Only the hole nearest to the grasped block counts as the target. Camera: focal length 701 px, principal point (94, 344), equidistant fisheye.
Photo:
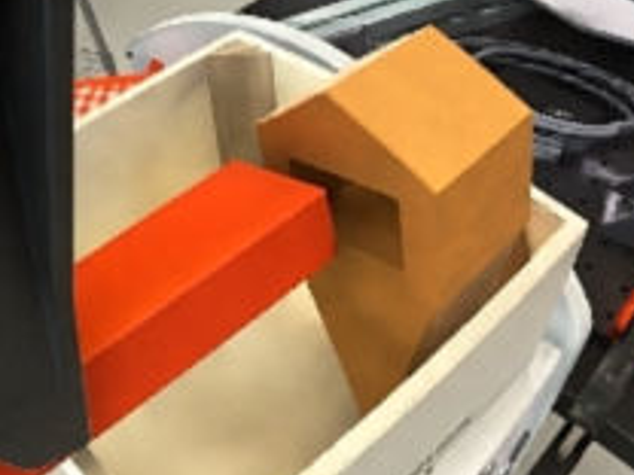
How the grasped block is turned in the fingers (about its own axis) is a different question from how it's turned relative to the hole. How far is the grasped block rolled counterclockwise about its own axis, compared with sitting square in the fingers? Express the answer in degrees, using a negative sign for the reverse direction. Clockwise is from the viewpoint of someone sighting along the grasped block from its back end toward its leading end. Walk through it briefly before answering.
Across its leading end, its midline runs from (277, 171) to (293, 235)
Square in the fingers, that would run from (274, 171) to (295, 236)
So it's rolled about 5° clockwise
So: -5

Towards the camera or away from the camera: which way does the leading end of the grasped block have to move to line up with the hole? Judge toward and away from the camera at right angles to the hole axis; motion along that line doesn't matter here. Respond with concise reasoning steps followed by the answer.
Leading end at (285, 204), hole at (345, 212)
Gap along the axis ≈ 6.0 mm
Pushed straight in, it lands at (305, 190)
Its miss has a component of 19.3 px away from the camera
Scale that way ≈ 2.62 px/mm
Offset = 19.3 / 2.62 = 7.4 mm
So: Towards

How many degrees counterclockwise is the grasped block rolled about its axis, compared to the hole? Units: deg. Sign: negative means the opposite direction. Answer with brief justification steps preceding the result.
Across its leading end, its midline runs from (277, 171) to (293, 235)
Matched to the hole, that would run from (278, 172) to (291, 234)
So it's rolled about 4° counterclockwise
So: 4

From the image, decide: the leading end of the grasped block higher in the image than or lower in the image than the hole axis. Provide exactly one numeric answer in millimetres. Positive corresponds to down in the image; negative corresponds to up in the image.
-8.6

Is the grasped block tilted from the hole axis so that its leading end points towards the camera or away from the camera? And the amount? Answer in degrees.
Away, 1°

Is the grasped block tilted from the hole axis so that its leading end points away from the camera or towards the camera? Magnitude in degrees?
Away, 1°

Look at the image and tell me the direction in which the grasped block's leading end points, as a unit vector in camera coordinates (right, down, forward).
[0.80, -0.56, 0.21]

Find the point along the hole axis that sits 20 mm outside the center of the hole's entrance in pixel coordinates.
(277, 265)

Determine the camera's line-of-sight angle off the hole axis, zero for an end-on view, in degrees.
56°
